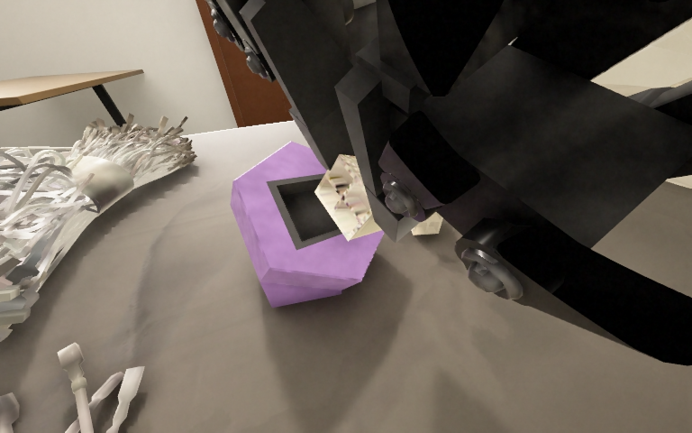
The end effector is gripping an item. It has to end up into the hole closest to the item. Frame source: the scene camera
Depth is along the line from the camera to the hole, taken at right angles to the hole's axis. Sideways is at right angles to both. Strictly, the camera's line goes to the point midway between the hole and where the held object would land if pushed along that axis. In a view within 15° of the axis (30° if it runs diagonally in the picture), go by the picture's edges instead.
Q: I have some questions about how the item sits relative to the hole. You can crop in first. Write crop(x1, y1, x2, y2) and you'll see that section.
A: crop(220, 150, 460, 390)
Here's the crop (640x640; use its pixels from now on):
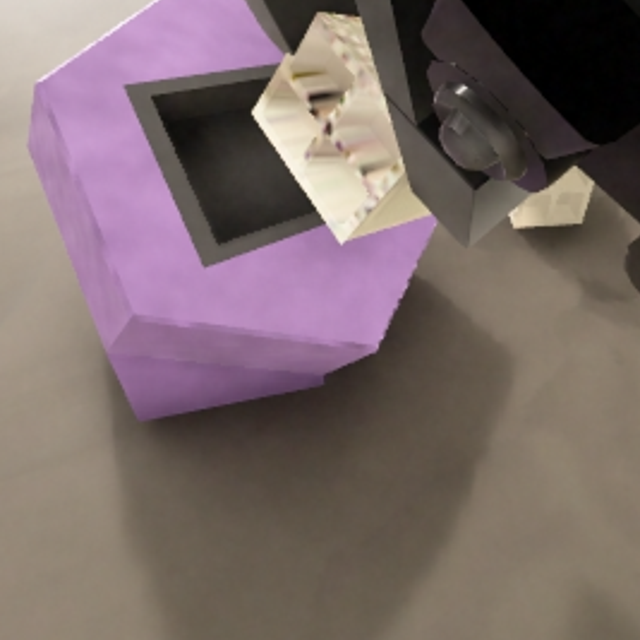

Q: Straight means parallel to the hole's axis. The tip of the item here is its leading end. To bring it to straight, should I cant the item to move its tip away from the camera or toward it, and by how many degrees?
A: Tip away from the camera, 15°

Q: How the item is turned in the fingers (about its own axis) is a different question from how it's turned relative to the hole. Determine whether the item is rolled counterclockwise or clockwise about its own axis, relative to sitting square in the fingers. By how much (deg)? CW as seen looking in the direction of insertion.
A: Clockwise, 1 deg

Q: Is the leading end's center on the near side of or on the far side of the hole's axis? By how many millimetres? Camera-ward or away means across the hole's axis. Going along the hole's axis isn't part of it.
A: Near side, 6.1 mm

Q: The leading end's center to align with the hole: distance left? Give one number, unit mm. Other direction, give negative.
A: +10.4

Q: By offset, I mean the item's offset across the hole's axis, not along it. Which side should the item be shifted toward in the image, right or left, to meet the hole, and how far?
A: Left, 10.4 mm

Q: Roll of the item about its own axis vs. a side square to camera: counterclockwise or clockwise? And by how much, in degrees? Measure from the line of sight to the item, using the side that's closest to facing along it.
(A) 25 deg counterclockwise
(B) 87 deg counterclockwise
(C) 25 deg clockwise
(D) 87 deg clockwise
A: C

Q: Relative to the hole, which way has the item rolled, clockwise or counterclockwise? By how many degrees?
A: 0 deg
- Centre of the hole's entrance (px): (275, 145)
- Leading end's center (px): (369, 162)
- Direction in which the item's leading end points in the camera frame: [-0.50, 0.64, 0.58]
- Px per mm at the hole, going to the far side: 5.5
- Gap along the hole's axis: 16.8 mm
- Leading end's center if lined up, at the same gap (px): (328, 75)
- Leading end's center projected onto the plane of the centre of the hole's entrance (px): (307, 221)
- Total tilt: 15 deg
